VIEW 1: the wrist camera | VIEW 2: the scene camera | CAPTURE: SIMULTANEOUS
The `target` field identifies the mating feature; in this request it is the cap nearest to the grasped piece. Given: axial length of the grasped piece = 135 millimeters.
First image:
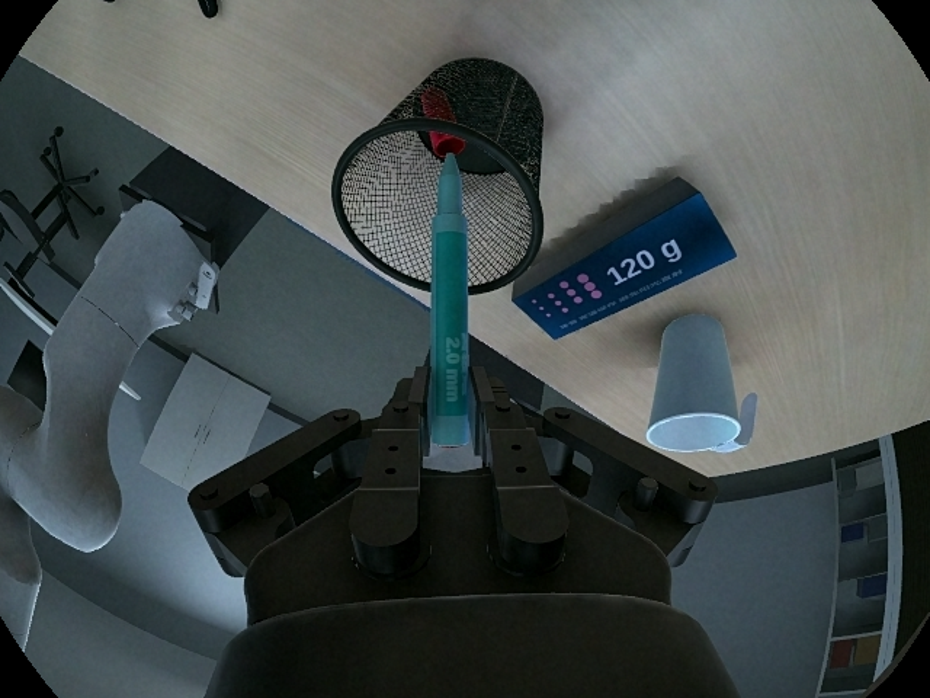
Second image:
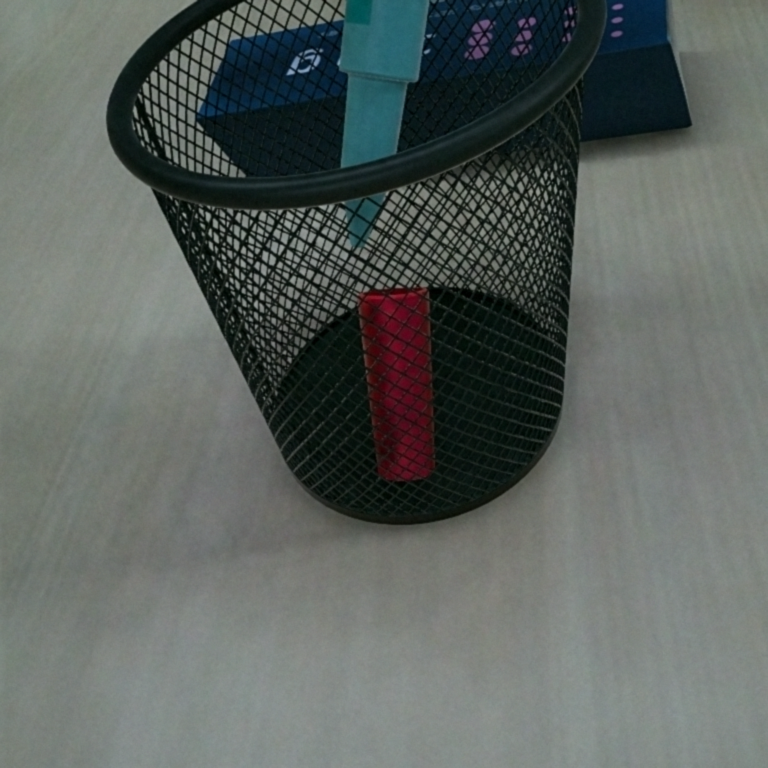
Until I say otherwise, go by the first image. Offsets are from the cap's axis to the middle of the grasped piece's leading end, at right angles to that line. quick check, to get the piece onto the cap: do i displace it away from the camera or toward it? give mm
away from the camera, 9.0 mm
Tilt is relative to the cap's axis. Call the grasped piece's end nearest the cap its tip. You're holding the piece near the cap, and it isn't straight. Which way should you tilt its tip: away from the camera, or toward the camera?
away
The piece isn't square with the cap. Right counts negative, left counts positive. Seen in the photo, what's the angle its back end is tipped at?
15°
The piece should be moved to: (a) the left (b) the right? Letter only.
b
